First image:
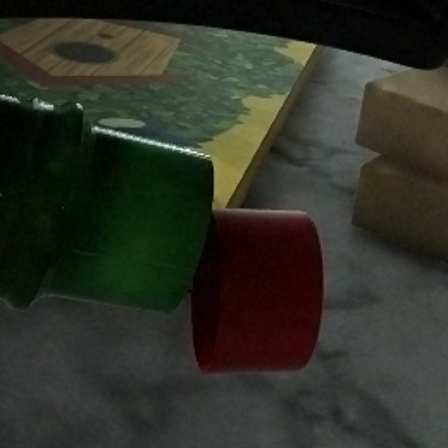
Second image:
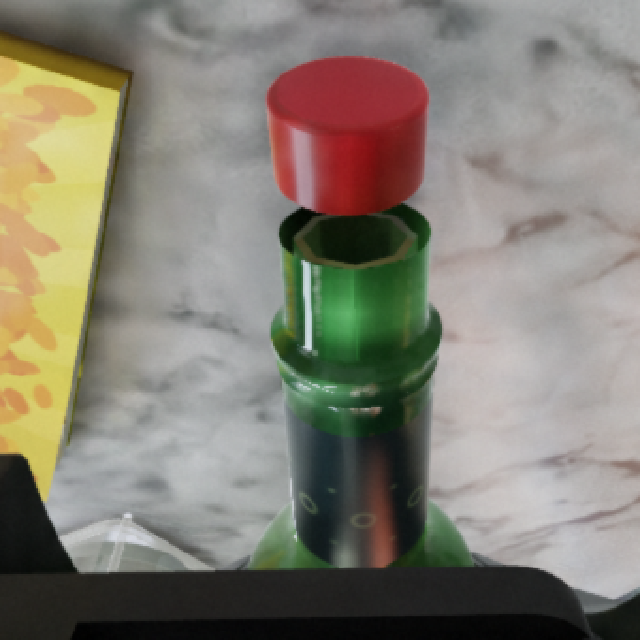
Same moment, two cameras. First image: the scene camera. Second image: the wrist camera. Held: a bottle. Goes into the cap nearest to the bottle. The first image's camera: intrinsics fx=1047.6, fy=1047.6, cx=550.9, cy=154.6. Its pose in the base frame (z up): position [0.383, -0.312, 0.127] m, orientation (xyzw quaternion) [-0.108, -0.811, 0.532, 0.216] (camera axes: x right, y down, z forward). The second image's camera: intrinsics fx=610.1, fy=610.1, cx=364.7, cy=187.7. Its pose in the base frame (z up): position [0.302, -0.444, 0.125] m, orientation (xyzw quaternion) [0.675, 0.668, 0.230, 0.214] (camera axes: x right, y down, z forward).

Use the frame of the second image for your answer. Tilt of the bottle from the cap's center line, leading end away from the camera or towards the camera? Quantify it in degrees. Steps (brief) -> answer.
Leading end at (354, 228)
50 mm back along its center line: (359, 472)
If it were straight, that would be at (358, 424)
The difference has a component of 51.4 px towards the camera
At about 4.97 px/mm, that's 51.4 / 4.97 = 10.3 mm
Its back end leans asin(10.3 / 50) = 12° that way, so its leading end points away from the camera
Final answer: away, 12 degrees
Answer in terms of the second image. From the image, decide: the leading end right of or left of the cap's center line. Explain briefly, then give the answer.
Leading end at (354, 228), cap at (349, 168)
Gap along the axis ≈ 4.1 mm
Pushed straight in, it lands at (354, 207)
Its miss has a component of 4.2 px right
Scale that way ≈ 6.71 px/mm
Offset = 4.2 / 6.71 = 0.6 mm
Final answer: right
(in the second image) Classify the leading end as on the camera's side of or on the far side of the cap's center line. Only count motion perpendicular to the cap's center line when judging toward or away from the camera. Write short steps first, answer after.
The second image: leading end at (354, 228), cap at (349, 168)
The first image: leading end at (184, 232), cap at (205, 290)
Let g be the gap along the axis, d the offset away from the second image's camera, and s the offset to the right in the second image
s ≈ 0.6 mm
In the second image it looks 8.8 mm out along the axis: 0.82 g - 0.57 d = 8.8
In the first image it looks -7.9 mm across the axis (down is positive): 0.86 d + 0.52 s = -7.9
Solving: g = 4.1 mm, d = -9.5 mm
Final answer: camera's side
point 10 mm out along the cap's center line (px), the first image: (130, 291)
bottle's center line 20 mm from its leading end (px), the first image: (25, 200)
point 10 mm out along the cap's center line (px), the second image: (350, 218)
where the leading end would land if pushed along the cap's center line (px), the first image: (215, 232)
